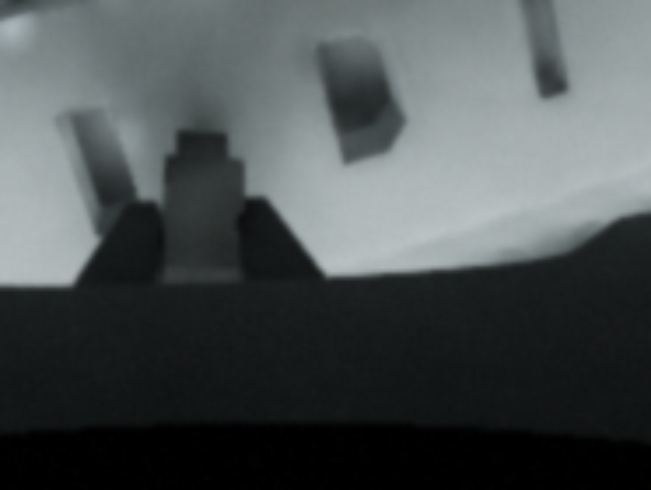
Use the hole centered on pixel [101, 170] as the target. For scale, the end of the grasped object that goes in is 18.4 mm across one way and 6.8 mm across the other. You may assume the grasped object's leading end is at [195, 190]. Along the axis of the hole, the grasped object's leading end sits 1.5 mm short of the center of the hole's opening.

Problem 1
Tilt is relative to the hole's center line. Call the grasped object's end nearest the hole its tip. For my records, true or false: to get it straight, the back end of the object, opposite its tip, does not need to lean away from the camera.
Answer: True

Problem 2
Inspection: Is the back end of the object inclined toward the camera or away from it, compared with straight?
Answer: The back end is inclined 7° away from the camera.

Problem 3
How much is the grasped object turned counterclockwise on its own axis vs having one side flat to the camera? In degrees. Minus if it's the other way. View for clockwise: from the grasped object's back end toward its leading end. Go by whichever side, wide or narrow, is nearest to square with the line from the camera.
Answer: -7

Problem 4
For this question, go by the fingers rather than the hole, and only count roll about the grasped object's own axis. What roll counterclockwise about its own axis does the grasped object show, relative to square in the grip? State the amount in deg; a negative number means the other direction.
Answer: -6

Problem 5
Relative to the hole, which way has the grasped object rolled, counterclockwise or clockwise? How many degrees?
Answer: clockwise, 21°

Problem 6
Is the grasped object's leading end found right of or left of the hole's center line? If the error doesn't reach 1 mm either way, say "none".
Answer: right

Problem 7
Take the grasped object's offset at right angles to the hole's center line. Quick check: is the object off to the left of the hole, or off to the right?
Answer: It's off to the right.

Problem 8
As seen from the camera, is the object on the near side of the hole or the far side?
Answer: far

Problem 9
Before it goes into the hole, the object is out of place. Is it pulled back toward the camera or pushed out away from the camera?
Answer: Pushed out
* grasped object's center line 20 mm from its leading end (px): [199, 274]
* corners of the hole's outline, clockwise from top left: [52, 114], [105, 99], [147, 224], [96, 238]
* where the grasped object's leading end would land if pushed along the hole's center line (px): [195, 185]
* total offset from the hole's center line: 13.2 mm
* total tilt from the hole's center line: 7°
